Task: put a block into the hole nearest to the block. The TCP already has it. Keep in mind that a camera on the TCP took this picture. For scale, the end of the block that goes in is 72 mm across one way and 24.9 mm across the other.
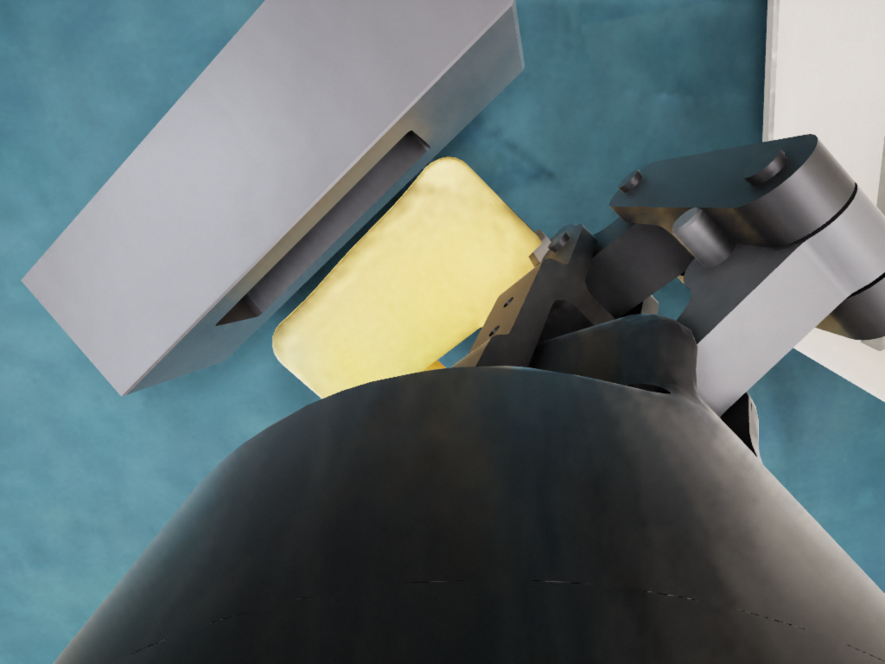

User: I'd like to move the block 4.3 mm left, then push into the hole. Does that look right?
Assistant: Not yet. Swing the block's rear end 6° left and 11° toward the camera, pivoting on its leading end. Then make that move, and slide it straight in.
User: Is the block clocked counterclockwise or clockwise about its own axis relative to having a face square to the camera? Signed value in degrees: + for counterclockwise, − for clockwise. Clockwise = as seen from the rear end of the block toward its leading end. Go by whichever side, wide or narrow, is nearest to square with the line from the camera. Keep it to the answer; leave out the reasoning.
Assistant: 13
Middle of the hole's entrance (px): [325, 234]
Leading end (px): [354, 243]
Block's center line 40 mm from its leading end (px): [459, 341]
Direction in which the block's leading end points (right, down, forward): [-0.72, -0.67, -0.17]
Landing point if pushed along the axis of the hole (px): [337, 223]
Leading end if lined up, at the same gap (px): [342, 254]
